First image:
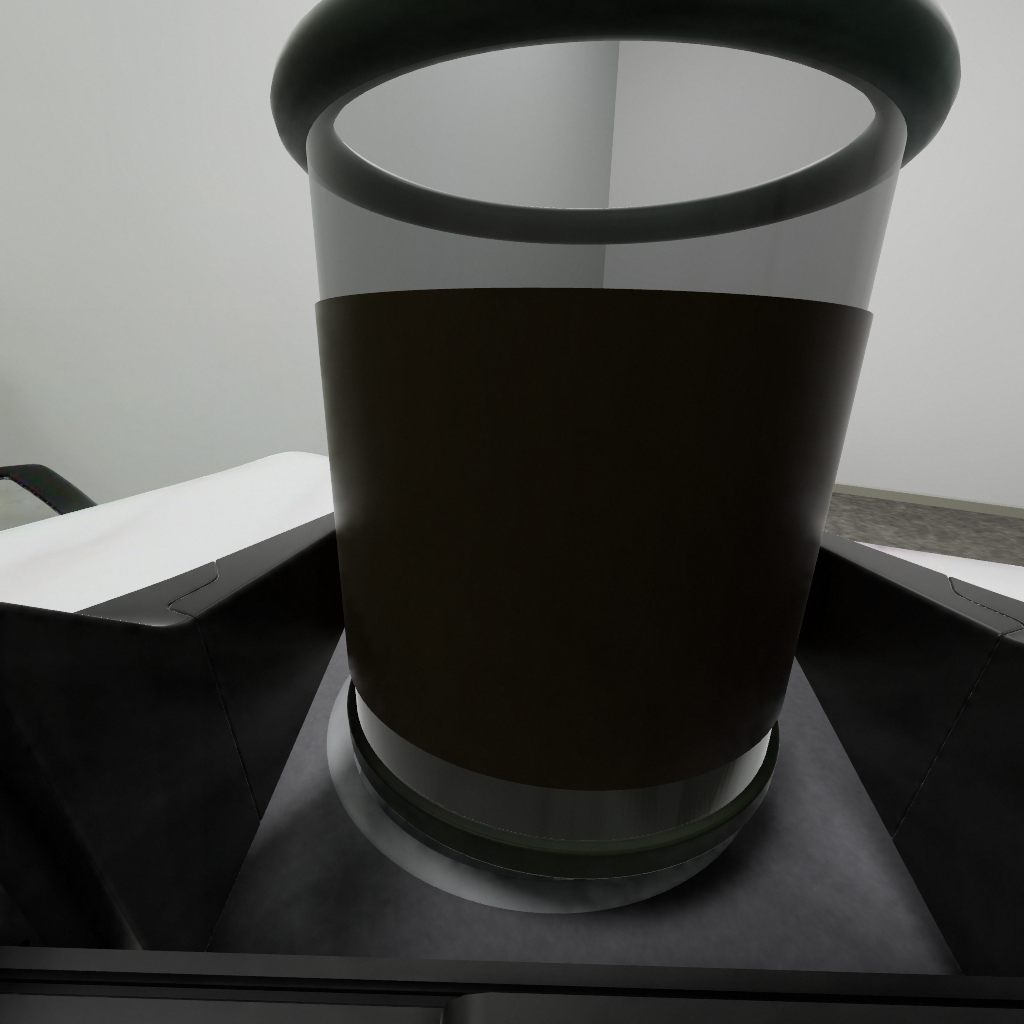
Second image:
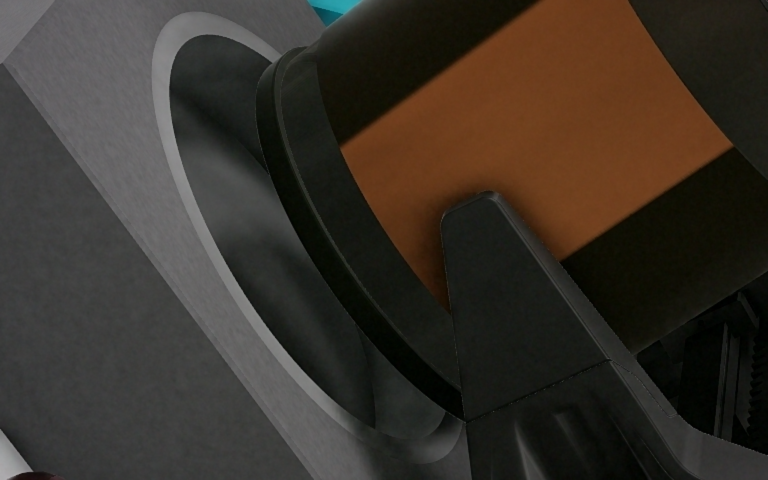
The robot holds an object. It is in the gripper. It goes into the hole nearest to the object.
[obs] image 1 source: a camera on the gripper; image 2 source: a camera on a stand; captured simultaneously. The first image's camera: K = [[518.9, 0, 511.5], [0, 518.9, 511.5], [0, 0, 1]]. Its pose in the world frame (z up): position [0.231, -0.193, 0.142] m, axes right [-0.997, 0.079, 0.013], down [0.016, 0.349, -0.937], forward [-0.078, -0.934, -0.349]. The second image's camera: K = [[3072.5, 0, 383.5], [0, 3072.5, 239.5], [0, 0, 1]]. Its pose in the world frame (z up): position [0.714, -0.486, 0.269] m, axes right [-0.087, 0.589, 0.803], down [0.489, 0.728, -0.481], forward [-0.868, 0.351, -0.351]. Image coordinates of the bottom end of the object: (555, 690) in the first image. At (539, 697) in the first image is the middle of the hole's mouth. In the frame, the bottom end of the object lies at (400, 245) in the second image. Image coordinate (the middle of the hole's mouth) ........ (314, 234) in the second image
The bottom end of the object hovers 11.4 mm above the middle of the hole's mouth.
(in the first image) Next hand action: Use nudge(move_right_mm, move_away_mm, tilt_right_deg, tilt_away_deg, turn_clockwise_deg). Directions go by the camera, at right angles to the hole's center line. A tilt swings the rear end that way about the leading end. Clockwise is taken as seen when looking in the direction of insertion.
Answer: nudge(-3.6, 11.1, 0, -4, 0)

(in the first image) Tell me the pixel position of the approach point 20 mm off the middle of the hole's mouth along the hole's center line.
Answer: (542, 625)

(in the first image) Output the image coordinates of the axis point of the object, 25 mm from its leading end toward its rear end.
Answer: (562, 581)

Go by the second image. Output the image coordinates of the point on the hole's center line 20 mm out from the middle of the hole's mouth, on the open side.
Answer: (400, 181)

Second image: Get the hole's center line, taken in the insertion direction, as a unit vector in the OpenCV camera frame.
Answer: [-0.80, 0.48, 0.35]

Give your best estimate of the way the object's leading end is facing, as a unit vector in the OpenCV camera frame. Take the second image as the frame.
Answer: [-0.77, 0.54, 0.36]

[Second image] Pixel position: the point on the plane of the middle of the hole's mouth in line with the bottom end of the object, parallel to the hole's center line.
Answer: (352, 274)

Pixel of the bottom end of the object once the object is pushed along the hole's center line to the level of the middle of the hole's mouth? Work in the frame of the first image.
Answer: (553, 732)
